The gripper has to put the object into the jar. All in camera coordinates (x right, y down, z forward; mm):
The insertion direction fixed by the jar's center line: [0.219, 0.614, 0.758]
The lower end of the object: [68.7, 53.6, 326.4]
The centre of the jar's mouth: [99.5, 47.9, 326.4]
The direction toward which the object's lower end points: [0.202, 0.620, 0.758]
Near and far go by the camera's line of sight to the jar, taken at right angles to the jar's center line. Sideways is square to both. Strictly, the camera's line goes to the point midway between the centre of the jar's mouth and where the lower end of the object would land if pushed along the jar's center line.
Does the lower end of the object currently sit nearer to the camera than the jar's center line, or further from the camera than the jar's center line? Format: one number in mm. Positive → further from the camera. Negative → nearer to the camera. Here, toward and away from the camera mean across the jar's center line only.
-8.0
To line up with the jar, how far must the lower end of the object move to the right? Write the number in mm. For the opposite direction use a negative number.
+30.1
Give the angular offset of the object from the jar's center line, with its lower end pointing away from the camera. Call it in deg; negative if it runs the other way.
0
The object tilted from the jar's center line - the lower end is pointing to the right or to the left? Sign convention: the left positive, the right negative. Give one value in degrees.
+1
